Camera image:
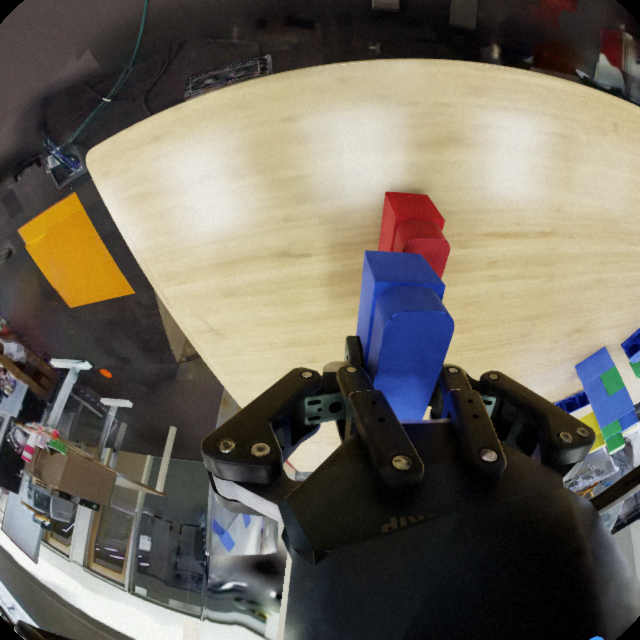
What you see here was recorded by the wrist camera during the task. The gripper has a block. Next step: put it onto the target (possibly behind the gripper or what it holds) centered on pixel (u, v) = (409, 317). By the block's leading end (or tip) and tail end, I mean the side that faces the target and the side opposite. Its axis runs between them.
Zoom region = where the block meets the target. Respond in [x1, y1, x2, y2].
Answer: [220, 190, 500, 470]
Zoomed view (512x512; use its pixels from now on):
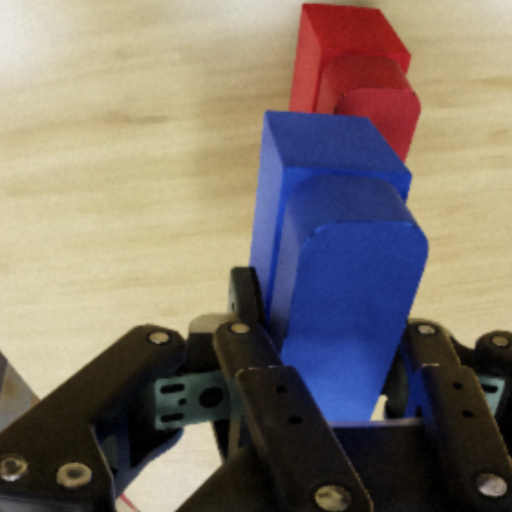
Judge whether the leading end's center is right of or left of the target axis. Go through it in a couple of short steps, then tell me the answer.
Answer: Leading end at [291, 290], target at [345, 232]
Gap along the axis ≈ 21.9 mm
Pushed straight on, it lands at [284, 243]
Its miss has a component of 62.3 px left
Scale that way ≈ 2.71 px/mm
Offset = 62.3 / 2.71 = 23.0 mm
So: Left
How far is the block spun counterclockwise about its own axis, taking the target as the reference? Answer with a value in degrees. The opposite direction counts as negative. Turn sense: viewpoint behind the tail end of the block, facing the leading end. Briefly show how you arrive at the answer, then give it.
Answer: Across its leading end, its midline runs from [245, 289] to [334, 291]
Matched to the target, that would run from [245, 290] to [335, 290]
So it's rolled about 1° clockwise
So: -1
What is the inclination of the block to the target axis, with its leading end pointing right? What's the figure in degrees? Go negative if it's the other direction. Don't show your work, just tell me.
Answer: -4
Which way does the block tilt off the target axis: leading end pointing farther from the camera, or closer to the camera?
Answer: Farther
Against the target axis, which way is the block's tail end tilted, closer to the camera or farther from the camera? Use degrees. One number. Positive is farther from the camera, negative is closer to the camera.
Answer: -14
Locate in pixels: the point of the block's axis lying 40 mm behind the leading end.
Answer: [309, 375]
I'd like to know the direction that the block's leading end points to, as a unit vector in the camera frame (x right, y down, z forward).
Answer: [0.02, -0.53, 0.85]
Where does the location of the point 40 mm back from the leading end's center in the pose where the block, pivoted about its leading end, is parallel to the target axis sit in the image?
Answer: [304, 395]
